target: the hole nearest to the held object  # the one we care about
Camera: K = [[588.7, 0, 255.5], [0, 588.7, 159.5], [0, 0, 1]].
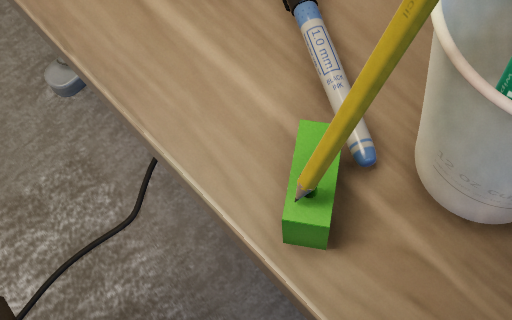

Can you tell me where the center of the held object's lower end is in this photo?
(295, 201)
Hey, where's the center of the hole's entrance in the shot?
(309, 190)
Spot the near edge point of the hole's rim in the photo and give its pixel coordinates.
(309, 198)
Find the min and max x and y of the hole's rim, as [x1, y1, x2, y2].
[301, 183, 317, 198]
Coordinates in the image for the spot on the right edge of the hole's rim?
(317, 191)
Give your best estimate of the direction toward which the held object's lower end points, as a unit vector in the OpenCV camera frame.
[-0.22, 0.50, 0.84]
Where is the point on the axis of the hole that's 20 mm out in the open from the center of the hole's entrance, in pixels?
(310, 170)
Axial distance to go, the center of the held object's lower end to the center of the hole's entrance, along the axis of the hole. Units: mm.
0.9 mm
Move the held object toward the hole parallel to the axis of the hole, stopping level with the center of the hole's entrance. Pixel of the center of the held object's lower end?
(295, 202)
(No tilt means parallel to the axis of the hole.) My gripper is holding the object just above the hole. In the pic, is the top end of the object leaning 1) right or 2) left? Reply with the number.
1
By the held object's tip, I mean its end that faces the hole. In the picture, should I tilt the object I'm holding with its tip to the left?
No
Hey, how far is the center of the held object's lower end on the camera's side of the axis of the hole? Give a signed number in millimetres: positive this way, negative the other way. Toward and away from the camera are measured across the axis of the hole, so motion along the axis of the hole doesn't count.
+5.1
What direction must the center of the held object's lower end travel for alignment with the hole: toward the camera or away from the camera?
Away
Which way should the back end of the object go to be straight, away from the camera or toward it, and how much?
Toward the camera, 7 degrees.
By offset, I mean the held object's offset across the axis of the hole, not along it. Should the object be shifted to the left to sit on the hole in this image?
No
